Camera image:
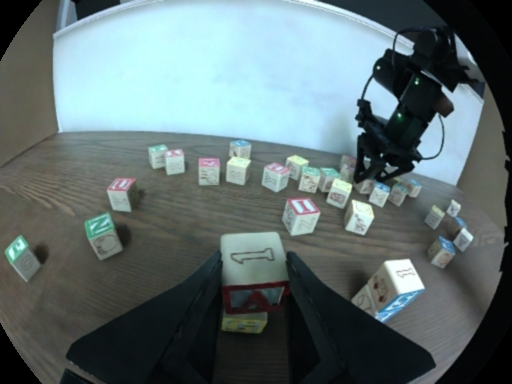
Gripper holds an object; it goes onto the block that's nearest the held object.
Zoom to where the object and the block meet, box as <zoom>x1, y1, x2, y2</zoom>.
<zoom>160, 234, 310, 384</zoom>
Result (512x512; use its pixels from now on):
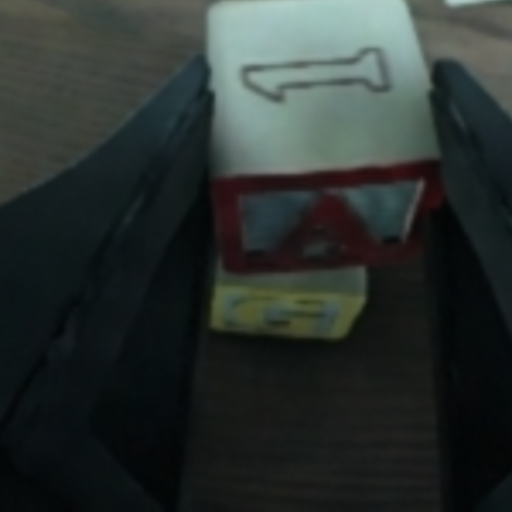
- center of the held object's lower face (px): [311, 189]
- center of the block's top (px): [290, 221]
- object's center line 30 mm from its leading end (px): [321, 73]
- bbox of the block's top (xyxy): [206, 149, 365, 297]
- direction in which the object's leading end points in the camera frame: [-0.06, 0.85, 0.52]
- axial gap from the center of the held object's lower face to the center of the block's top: 23.7 mm
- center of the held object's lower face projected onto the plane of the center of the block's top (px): [297, 246]
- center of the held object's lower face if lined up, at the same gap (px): [302, 161]
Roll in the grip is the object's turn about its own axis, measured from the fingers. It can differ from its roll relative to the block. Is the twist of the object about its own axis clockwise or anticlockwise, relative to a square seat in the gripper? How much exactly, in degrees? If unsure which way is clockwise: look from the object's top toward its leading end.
anticlockwise, 8.2 degrees
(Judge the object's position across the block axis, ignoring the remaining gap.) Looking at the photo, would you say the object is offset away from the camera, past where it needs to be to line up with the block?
No
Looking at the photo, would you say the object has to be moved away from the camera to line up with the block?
Yes
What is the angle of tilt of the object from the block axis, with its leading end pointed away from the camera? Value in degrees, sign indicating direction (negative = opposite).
-0.6
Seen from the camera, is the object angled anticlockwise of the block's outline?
Yes
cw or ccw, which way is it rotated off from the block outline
ccw
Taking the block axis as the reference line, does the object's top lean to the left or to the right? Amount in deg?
left, 4.3 degrees
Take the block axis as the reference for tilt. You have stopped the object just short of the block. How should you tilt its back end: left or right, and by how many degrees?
Right, 4.3°
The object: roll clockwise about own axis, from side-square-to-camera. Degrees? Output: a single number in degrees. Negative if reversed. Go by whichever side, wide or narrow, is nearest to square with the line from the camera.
-10.6
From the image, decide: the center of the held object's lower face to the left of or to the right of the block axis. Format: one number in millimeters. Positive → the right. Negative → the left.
2.4
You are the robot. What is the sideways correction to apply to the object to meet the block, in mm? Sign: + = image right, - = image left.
-2.4 mm
